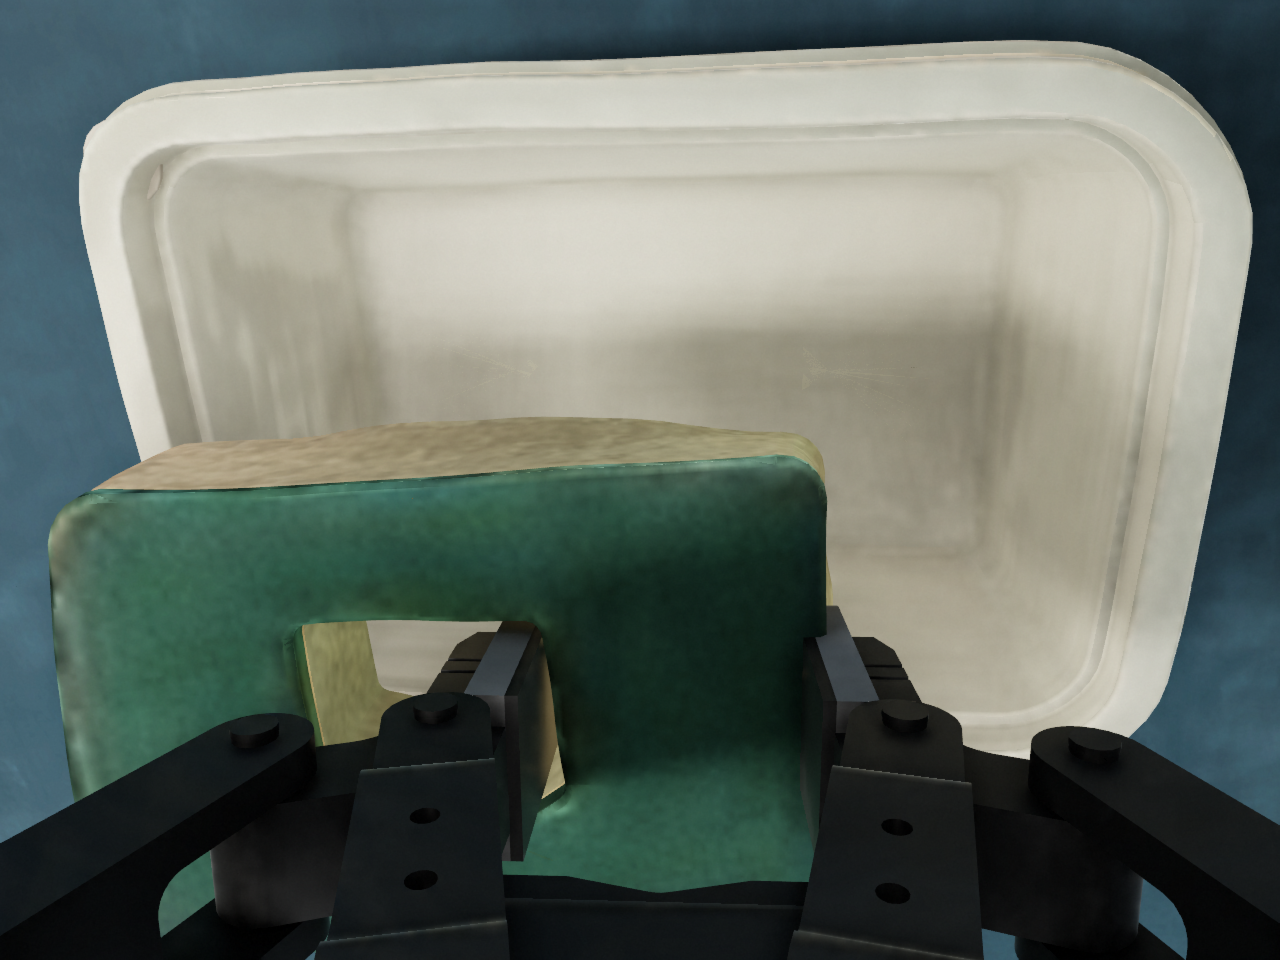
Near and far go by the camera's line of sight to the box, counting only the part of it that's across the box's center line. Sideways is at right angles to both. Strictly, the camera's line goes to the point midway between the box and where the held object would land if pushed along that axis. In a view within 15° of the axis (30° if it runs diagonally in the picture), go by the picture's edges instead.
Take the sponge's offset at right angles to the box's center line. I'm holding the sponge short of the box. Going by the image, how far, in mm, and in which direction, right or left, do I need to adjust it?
8.3 mm, right
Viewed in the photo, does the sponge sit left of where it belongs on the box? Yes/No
Yes
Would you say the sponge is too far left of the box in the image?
Yes
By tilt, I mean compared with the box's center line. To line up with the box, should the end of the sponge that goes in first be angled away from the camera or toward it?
toward
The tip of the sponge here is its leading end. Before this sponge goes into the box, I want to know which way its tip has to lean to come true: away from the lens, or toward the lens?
Toward the lens
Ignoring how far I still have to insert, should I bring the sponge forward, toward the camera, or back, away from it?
I should bring it forward.
